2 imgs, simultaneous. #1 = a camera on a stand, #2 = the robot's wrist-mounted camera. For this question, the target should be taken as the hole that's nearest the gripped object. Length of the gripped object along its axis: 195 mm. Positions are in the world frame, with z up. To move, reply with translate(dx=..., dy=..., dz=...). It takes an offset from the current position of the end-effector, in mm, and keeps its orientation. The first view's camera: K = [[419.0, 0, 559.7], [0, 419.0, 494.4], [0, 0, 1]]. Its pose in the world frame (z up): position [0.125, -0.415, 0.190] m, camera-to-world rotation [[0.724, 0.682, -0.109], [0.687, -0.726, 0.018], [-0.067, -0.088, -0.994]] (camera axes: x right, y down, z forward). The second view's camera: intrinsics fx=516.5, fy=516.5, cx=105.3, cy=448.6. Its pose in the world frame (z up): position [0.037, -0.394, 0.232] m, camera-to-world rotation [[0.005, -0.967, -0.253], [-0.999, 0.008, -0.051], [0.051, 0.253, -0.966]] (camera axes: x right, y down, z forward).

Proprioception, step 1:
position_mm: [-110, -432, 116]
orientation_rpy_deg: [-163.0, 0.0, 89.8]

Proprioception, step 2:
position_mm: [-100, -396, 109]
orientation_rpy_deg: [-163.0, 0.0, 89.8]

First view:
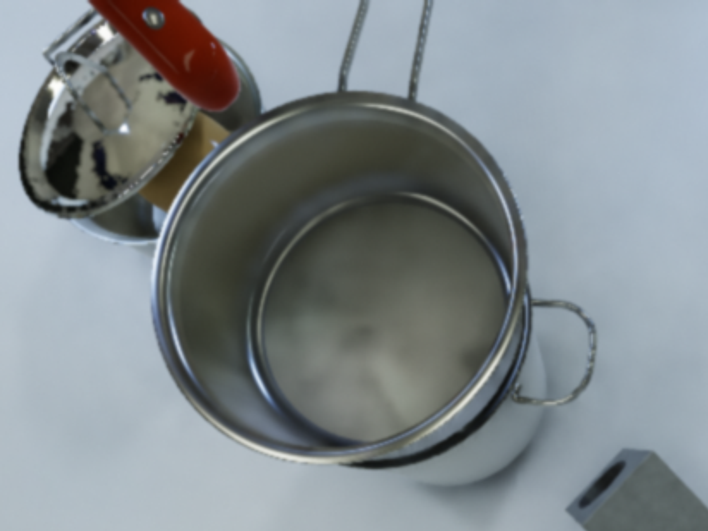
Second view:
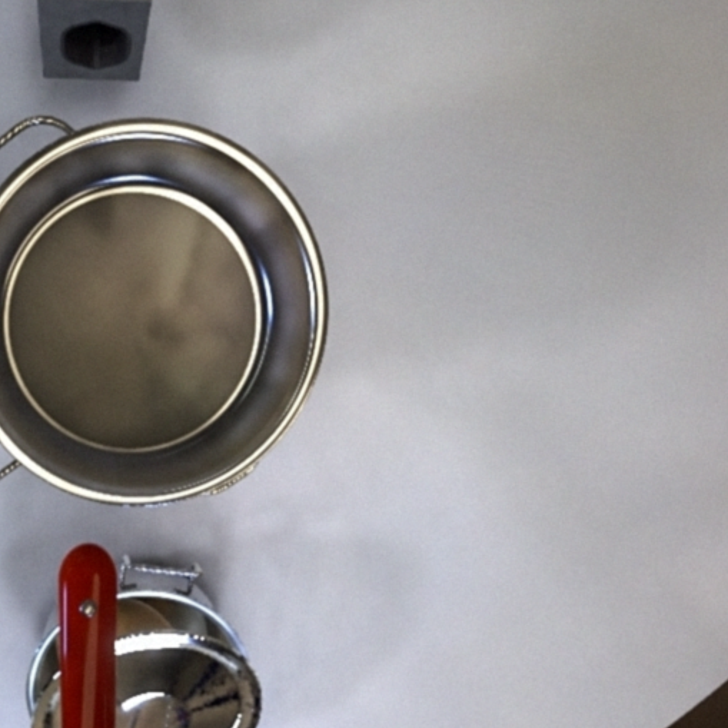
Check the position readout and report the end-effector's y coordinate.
-396 mm

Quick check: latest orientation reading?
[-163.0, 0.0, 89.8]

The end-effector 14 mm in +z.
translate(dx=0, dy=0, dz=14)

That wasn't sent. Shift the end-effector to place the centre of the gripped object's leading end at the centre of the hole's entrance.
translate(dx=146, dy=-4, dz=-45)
